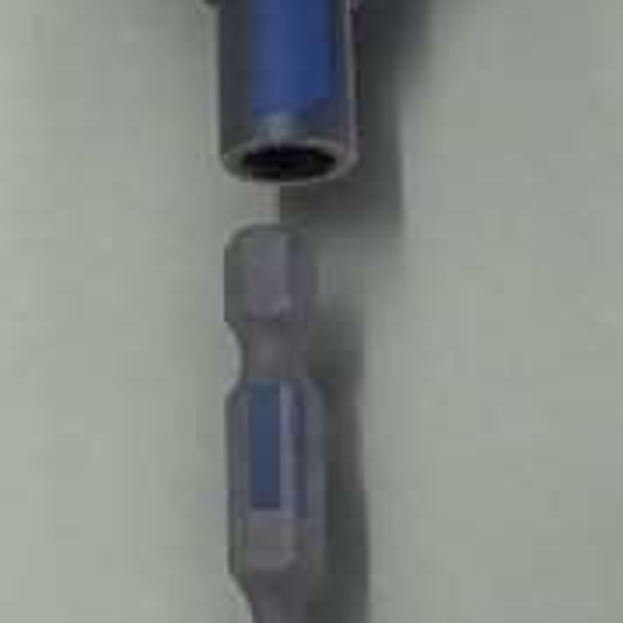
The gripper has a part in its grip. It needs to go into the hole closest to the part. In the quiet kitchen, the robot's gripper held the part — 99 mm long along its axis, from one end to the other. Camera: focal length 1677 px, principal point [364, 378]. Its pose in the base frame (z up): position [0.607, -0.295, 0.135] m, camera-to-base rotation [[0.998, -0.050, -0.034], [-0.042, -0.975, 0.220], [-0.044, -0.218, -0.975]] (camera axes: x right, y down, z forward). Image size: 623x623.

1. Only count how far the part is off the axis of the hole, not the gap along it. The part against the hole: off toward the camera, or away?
away

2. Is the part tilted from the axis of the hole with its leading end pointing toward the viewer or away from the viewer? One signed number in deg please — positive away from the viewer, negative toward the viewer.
-1

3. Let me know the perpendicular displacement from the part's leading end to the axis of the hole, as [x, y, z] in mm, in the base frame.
[1.7, 0.0, 1.7]

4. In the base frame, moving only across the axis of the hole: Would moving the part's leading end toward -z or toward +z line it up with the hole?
+z

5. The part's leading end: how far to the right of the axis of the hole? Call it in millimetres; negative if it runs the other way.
-1.6

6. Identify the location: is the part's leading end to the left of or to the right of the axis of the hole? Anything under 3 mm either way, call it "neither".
neither

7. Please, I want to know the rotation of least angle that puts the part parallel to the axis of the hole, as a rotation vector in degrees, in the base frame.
[-1, 0, 1]

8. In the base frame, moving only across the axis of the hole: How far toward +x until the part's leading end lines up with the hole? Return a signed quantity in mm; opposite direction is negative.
1.7
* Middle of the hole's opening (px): [288, 164]
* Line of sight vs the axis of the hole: 70°
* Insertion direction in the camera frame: [-0.04, -0.97, 0.22]
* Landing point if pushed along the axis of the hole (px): [267, 172]
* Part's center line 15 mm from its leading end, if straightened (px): [275, 428]
